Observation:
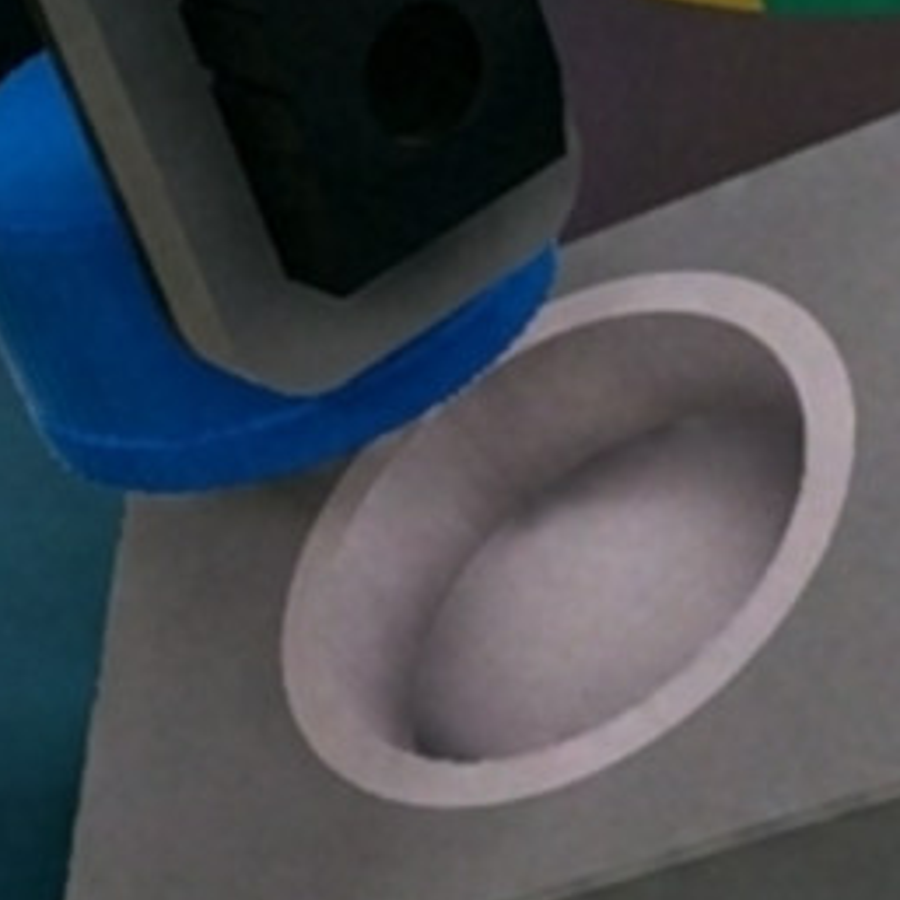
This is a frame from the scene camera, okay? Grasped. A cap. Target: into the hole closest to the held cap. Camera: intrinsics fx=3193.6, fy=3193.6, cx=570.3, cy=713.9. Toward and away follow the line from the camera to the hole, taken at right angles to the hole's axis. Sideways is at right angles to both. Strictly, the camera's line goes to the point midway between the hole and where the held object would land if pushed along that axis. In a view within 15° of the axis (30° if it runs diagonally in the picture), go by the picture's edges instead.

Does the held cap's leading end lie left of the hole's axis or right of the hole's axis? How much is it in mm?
3.9 mm left

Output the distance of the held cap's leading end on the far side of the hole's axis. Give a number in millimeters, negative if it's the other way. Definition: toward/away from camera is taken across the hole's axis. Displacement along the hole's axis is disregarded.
+9.7

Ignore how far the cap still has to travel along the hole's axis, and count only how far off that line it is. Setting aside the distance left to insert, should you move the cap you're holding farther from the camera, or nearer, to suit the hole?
Nearer

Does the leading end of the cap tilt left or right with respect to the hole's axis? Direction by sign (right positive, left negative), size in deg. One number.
-16

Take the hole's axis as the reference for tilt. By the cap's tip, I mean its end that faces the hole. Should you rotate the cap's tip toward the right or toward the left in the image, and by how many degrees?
Toward the right, 16°

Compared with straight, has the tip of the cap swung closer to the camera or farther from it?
closer

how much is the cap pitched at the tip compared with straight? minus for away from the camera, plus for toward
+7°
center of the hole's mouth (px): (557,527)
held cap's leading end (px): (299,333)
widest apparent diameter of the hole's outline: 556 px
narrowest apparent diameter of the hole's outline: 355 px
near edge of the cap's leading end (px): (394,433)
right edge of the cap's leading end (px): (540,215)
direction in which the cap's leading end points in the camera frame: [0.31, 0.77, 0.56]
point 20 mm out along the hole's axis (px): (369,306)
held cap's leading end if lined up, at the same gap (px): (419,364)
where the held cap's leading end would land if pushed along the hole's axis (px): (438,492)
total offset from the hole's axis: 10.5 mm
